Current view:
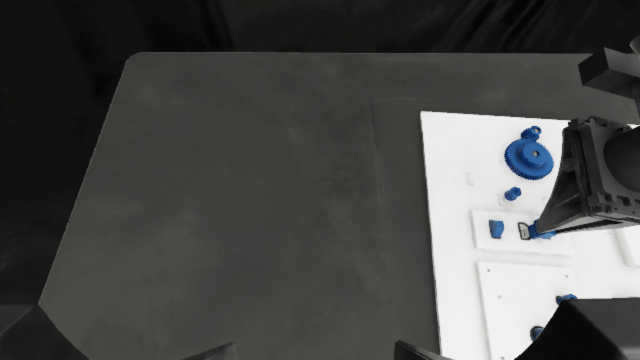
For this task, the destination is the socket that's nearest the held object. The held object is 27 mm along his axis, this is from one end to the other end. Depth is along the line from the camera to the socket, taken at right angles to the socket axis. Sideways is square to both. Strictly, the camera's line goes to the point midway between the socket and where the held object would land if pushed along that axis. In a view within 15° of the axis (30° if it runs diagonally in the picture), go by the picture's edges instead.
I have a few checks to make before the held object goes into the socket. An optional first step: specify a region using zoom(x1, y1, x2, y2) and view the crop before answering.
zoom(490, 200, 590, 300)
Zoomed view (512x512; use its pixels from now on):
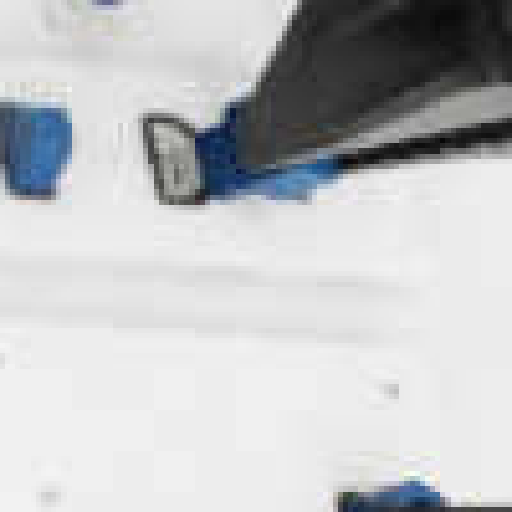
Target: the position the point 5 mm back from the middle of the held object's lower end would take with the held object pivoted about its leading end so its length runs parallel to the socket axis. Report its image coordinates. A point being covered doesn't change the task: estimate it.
(226, 164)
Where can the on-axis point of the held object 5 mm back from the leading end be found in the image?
(230, 163)
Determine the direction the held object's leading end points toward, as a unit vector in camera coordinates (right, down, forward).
[-0.24, 0.48, 0.85]
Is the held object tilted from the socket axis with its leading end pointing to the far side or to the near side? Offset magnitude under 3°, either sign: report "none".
near side
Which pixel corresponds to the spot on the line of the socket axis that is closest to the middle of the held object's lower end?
(182, 158)
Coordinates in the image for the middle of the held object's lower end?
(213, 170)
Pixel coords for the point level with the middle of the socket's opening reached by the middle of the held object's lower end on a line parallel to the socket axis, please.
(209, 172)
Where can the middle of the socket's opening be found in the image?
(178, 160)
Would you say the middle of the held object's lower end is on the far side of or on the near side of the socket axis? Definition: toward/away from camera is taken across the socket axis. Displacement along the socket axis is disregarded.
far side
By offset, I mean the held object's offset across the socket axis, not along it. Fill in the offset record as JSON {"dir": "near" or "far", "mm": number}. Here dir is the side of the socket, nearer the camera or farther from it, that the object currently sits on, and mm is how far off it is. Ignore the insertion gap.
{"dir": "far", "mm": 4.9}
